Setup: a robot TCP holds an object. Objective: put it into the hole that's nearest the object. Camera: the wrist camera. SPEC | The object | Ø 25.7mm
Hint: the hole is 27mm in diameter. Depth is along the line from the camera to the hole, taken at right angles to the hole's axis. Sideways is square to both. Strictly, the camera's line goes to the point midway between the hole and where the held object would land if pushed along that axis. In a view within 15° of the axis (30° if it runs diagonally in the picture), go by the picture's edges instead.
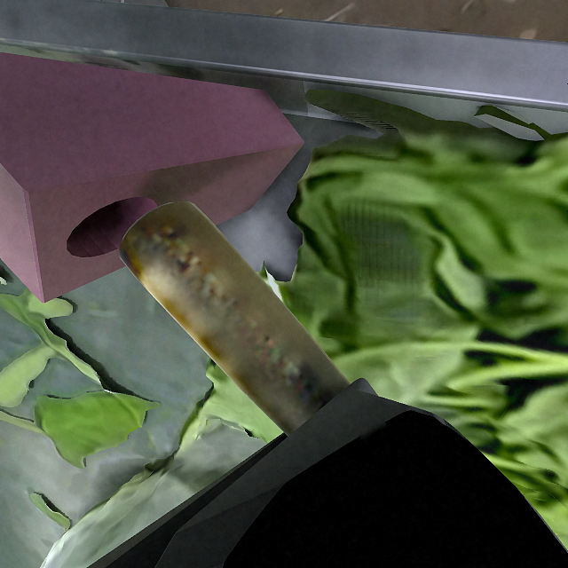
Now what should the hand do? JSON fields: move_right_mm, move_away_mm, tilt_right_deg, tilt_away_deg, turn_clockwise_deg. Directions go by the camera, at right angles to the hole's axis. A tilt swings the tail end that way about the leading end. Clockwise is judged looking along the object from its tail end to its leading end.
{"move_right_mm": -8.4, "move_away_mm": 7.2, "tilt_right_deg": -2, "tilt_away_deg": 0, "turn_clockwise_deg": 0}
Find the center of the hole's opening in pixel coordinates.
(117, 228)
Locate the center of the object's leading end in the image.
(155, 226)
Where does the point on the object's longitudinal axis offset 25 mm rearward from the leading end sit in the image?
(215, 292)
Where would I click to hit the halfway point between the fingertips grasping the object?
(341, 416)
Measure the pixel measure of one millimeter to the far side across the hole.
1.6
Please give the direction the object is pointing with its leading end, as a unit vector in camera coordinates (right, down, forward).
[-0.65, -0.75, -0.09]
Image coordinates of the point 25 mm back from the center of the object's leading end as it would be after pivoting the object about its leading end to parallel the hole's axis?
(213, 294)
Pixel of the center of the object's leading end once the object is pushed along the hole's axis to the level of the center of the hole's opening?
(135, 203)
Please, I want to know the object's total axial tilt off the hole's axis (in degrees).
2
